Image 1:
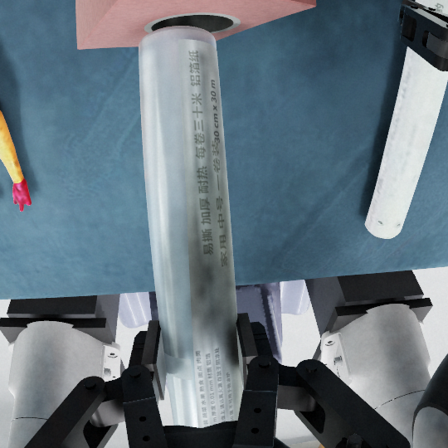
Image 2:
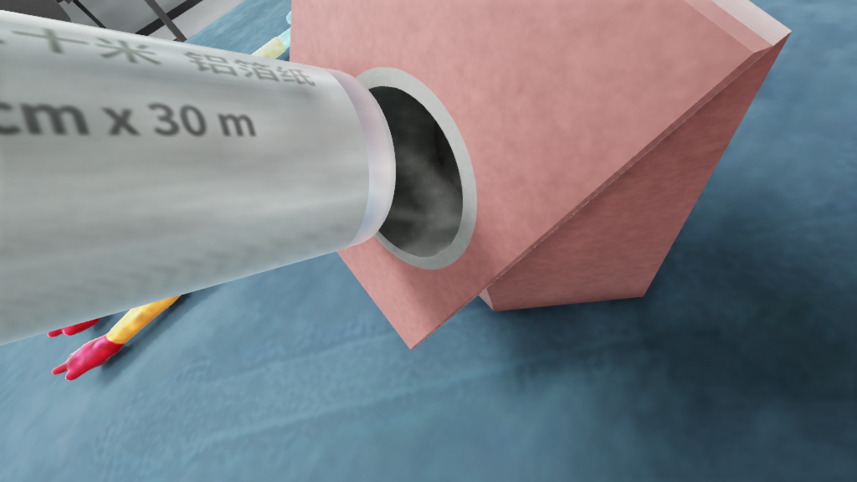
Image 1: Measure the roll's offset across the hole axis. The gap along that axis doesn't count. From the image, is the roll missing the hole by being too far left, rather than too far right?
Yes
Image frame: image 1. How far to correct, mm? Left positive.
-8.2 mm
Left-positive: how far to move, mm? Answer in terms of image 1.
-8.2 mm
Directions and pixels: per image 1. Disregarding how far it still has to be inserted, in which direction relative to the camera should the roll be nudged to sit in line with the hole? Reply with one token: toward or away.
away
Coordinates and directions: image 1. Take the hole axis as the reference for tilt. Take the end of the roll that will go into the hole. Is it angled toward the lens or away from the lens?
Away from the lens
